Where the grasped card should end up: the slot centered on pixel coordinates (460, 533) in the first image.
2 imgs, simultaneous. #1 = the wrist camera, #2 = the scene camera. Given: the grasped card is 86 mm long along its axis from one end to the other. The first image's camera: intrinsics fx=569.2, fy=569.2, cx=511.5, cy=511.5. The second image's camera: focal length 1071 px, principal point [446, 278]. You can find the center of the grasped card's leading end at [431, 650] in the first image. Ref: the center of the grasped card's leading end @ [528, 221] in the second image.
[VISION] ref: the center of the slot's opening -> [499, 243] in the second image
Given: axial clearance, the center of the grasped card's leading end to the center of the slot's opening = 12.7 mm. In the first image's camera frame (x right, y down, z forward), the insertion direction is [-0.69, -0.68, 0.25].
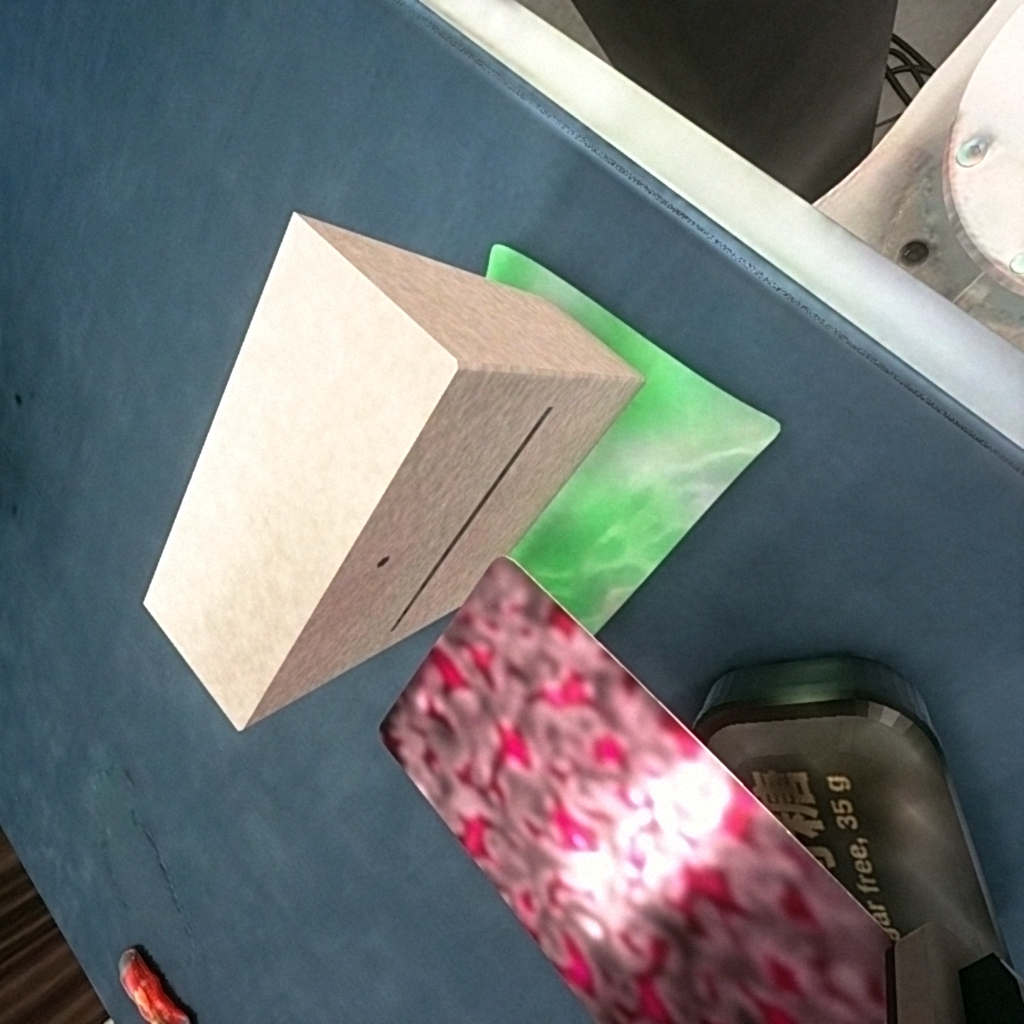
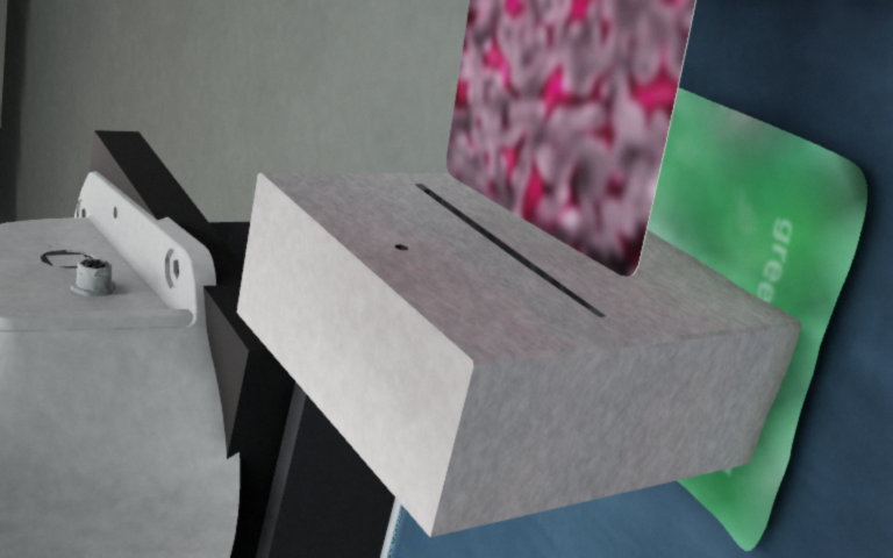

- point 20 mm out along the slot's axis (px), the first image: [528, 602]
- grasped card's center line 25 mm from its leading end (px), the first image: [516, 750]
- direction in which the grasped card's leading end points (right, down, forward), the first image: [-0.68, -0.65, 0.34]
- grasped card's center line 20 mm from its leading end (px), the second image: [546, 114]
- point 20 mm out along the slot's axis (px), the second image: [522, 150]
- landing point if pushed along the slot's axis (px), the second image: [512, 284]
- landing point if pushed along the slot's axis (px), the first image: [390, 604]
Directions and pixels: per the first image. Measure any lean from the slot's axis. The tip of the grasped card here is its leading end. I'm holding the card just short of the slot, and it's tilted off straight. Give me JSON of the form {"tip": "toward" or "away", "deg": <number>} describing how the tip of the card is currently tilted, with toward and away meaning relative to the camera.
{"tip": "away", "deg": 5}
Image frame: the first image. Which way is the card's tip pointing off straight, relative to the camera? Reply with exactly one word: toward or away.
away
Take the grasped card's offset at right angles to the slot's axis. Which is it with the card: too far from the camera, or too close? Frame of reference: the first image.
Too far from the camera, 3.2 mm.
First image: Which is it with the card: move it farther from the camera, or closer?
Move it closer to the camera, 3.2 mm.
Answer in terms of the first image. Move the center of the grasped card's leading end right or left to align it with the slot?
right
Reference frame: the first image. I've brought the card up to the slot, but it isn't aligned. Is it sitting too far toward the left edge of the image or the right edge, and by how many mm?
The left edge, 20.3 mm
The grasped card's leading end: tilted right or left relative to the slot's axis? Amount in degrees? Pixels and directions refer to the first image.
1 degree right
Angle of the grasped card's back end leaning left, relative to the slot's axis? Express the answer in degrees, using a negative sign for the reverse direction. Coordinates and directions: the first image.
1
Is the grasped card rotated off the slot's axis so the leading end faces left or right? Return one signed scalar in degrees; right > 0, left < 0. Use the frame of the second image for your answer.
5
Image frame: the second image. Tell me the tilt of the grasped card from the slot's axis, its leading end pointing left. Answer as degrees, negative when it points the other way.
-5
